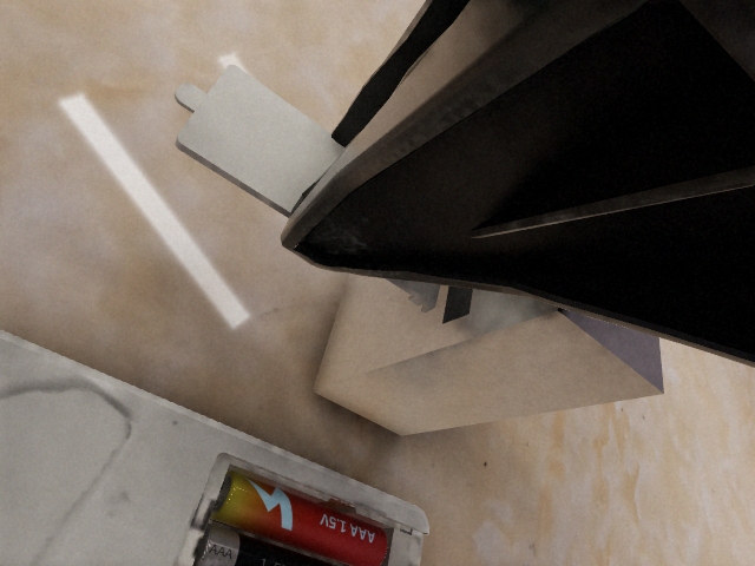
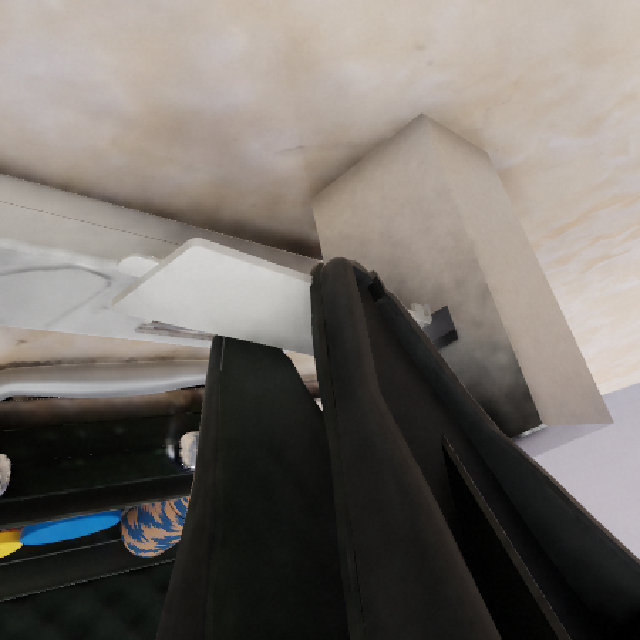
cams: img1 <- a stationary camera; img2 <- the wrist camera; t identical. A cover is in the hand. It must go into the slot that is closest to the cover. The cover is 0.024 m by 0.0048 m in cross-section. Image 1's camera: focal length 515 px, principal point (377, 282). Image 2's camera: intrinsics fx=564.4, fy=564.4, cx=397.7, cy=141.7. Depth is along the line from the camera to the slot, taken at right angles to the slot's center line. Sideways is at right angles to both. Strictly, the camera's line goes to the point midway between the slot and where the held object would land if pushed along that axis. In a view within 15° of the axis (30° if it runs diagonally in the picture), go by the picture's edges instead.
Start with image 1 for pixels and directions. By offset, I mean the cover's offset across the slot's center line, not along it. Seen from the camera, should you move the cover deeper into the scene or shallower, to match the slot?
Shallower
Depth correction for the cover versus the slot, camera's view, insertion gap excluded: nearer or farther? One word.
nearer
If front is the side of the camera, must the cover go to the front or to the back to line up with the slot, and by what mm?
To the front, 1.4 mm.
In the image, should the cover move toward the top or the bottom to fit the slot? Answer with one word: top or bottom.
top
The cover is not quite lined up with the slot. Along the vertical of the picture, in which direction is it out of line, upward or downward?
Downward
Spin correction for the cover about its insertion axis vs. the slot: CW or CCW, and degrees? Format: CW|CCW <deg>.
CCW 2
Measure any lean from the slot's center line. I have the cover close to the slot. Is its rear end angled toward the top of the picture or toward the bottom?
Bottom
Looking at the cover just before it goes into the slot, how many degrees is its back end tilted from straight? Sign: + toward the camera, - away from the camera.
-5°
